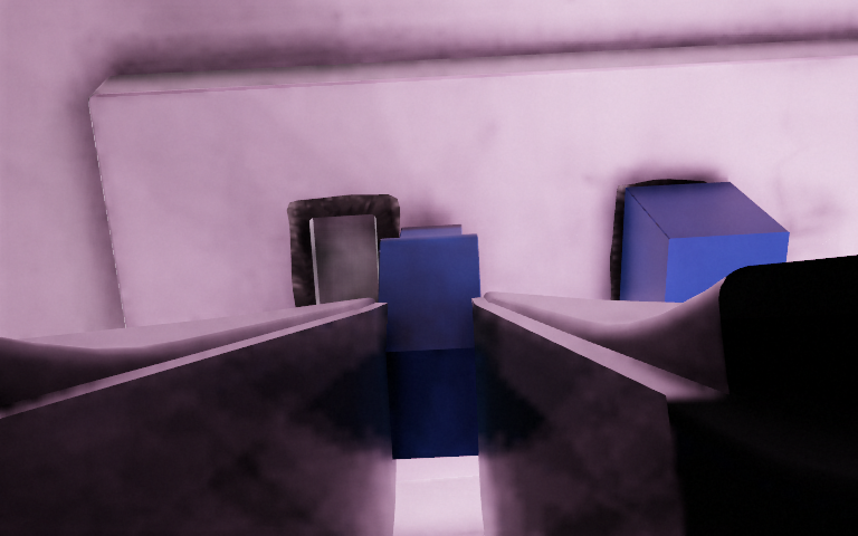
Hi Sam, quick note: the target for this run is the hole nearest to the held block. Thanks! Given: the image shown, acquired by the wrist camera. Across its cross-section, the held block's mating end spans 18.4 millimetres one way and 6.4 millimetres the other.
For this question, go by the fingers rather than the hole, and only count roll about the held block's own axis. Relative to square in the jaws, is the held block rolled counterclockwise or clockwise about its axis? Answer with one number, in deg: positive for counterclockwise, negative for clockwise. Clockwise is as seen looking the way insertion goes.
+1
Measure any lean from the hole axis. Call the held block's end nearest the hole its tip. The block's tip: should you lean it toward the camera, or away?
toward
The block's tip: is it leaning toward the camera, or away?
away
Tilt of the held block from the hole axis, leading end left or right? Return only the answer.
Right
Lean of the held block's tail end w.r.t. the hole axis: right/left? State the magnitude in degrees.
Left, 5°
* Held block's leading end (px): [436, 308]
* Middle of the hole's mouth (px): [348, 297]
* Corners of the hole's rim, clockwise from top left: [308, 217], [376, 213], [385, 371], [321, 375]
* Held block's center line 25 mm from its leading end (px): [433, 397]
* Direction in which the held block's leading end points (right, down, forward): [0.02, -0.26, 0.96]
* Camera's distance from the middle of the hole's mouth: 11.4 cm
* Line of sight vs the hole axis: 24°
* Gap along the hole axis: 4 mm
